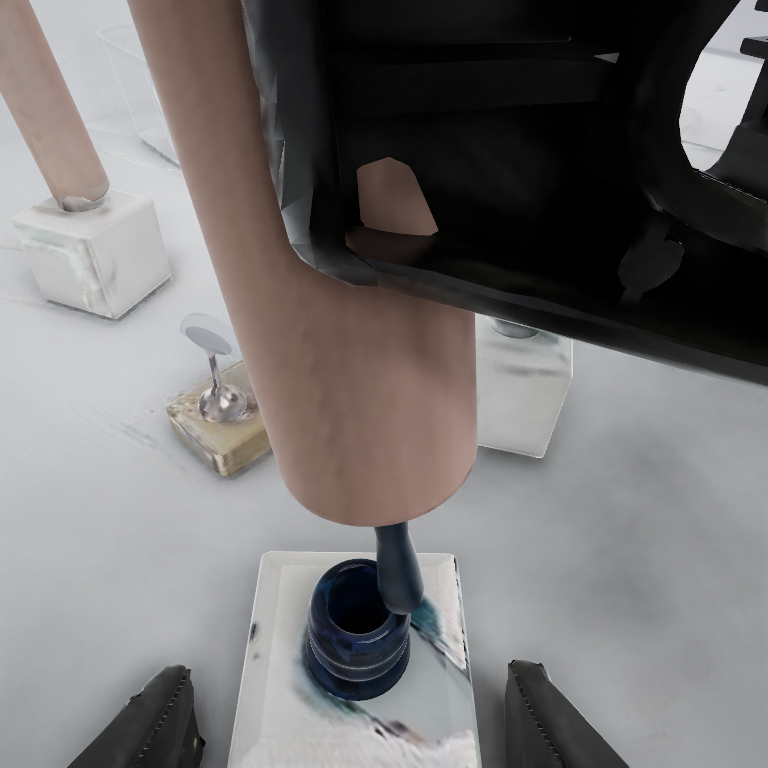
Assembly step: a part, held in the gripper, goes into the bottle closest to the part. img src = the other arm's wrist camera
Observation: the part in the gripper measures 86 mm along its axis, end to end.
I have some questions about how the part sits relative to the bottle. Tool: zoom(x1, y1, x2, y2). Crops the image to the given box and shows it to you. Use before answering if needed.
zoom(240, 460, 530, 750)
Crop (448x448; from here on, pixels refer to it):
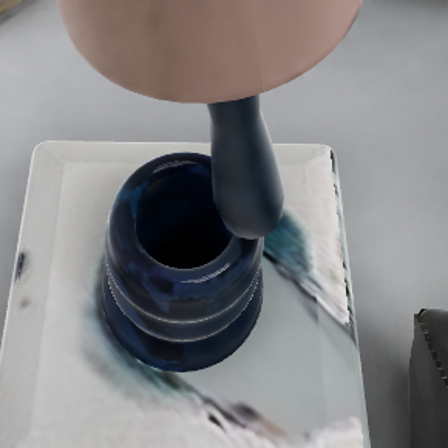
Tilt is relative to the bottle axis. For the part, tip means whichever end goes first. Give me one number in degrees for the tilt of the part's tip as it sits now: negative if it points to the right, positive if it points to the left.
-9°
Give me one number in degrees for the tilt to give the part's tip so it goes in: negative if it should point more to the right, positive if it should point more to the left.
+9°
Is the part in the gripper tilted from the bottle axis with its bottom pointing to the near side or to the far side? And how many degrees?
0°
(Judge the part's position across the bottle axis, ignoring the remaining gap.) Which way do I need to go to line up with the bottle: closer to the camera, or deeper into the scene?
Deeper into the scene.
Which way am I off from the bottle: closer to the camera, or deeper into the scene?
Closer to the camera.
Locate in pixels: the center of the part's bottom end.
[252, 216]
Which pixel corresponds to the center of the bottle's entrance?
[185, 214]
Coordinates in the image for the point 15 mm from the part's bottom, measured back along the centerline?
[231, 90]
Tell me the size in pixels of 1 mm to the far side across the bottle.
12.8
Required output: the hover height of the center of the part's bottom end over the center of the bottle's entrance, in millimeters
4.7
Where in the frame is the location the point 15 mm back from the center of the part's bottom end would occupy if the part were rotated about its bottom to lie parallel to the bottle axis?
[270, 93]
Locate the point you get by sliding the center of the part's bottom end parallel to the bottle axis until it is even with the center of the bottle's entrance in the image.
[248, 246]
